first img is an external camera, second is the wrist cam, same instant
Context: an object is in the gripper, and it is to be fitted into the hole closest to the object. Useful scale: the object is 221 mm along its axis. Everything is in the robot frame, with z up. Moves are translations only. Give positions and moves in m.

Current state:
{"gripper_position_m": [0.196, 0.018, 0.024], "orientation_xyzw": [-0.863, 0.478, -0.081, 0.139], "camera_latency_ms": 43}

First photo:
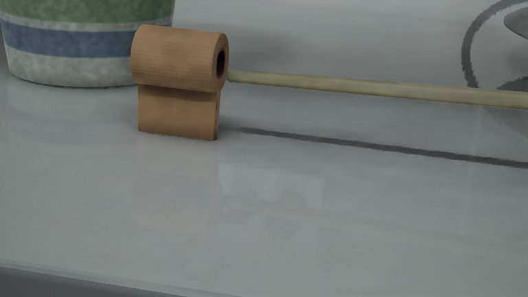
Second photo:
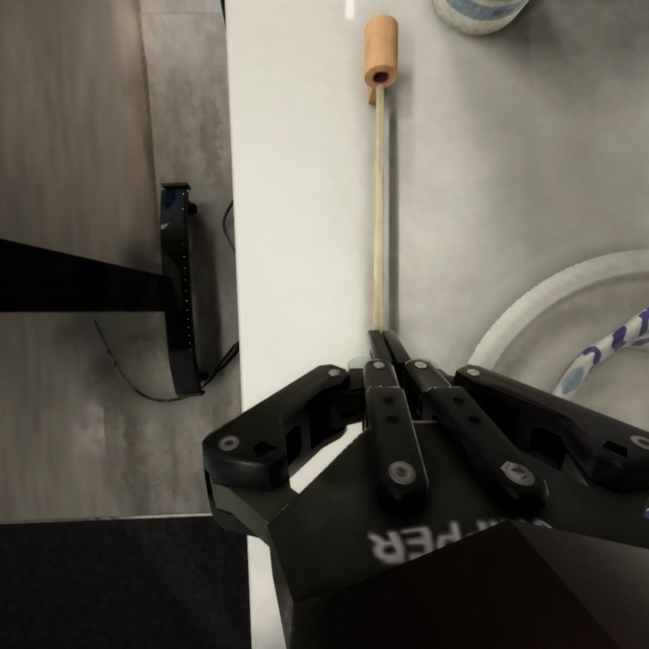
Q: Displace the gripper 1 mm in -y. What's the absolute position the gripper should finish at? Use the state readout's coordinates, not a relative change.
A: [0.196, 0.017, 0.024]

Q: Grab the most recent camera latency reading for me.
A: 43 ms
